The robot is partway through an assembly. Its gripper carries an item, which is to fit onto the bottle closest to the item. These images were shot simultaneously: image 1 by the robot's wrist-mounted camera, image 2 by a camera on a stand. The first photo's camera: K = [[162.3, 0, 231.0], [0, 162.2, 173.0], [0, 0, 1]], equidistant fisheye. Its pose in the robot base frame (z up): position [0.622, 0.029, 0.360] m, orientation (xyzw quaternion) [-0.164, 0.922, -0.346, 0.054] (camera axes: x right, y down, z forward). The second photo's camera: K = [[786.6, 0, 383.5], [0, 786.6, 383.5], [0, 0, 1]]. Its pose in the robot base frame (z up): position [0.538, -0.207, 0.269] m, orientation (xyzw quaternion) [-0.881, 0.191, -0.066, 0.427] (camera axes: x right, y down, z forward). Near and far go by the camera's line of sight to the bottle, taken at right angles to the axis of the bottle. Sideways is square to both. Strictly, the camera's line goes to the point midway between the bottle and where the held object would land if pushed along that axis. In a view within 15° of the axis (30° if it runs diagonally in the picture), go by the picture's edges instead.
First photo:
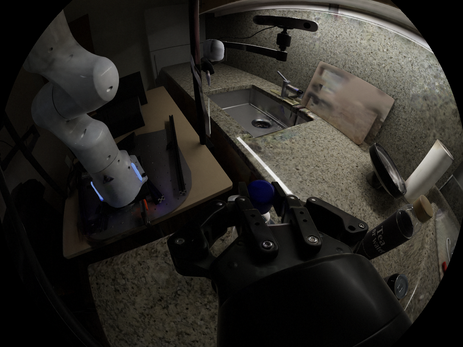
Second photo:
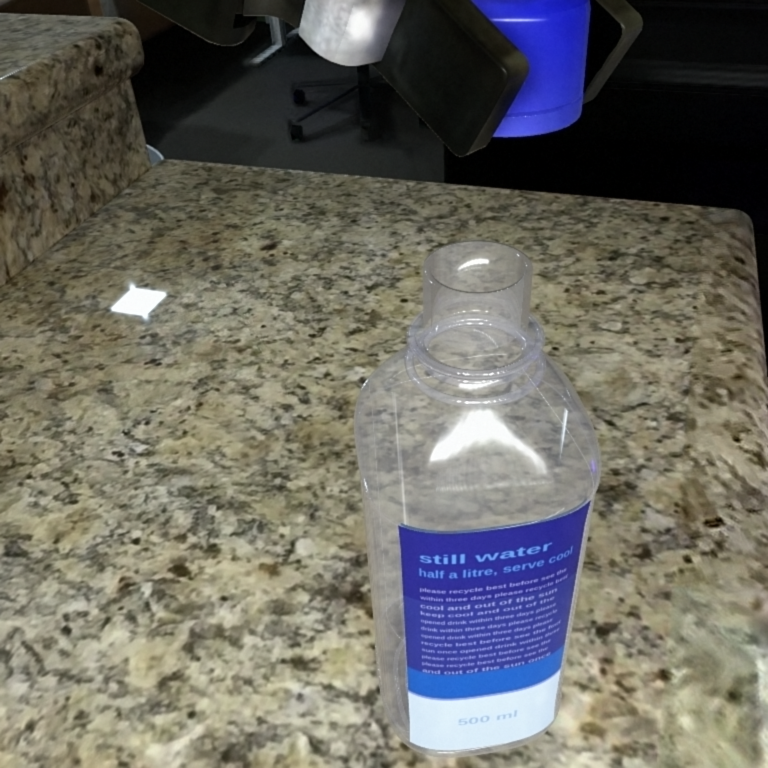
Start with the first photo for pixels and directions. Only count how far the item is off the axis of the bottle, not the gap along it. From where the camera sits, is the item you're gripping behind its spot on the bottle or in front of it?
In front
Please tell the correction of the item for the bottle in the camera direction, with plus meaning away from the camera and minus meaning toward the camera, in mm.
+3 mm
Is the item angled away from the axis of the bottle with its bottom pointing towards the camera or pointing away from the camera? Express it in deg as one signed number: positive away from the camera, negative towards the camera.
1
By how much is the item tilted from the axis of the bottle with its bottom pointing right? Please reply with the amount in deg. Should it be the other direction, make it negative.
1
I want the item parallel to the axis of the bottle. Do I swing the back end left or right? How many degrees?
Right, 1°
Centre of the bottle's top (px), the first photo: x=260, y=215
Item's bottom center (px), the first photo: x=258, y=202
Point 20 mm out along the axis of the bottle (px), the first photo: x=263, y=208
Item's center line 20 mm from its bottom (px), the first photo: x=260, y=192
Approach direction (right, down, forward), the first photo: [-0.01, 0.66, 0.76]
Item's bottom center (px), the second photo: x=505, y=111
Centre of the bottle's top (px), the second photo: x=477, y=266
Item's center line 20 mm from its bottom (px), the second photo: x=510, y=7
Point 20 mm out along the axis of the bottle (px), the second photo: x=479, y=185
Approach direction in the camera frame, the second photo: [0.05, 0.78, 0.63]
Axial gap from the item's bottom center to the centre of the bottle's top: 34 mm
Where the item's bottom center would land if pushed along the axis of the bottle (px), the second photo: x=498, y=253
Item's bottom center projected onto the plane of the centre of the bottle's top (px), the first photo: x=254, y=216
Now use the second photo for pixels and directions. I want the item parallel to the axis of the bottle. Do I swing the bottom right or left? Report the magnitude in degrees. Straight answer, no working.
0°
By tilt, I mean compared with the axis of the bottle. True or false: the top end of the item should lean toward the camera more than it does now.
True
